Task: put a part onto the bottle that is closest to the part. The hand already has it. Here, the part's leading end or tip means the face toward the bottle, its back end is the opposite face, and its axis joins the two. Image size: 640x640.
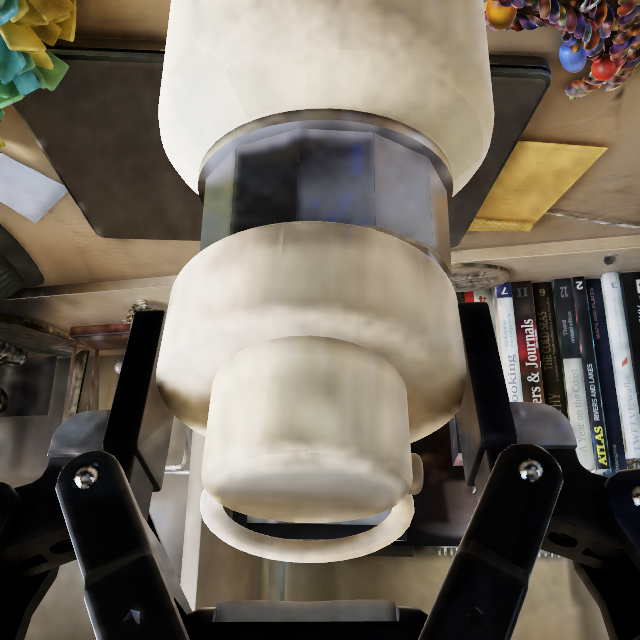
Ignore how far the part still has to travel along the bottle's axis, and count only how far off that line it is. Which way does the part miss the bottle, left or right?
left
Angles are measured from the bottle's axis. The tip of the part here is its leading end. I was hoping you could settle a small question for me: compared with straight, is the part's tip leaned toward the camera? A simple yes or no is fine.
No
